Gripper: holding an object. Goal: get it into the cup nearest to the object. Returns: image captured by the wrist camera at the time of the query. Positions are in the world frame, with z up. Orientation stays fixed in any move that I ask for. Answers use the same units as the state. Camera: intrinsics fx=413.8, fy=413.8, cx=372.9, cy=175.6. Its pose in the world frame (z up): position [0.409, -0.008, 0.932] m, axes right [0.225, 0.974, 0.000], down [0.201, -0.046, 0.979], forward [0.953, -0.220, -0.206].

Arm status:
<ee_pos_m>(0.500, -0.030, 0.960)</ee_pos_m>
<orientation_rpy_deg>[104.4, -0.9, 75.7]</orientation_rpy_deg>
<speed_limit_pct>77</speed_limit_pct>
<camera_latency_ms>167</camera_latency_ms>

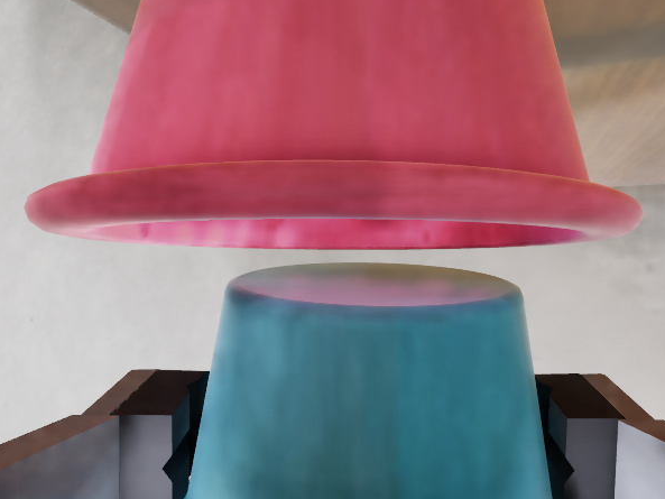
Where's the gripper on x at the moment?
0.500 m
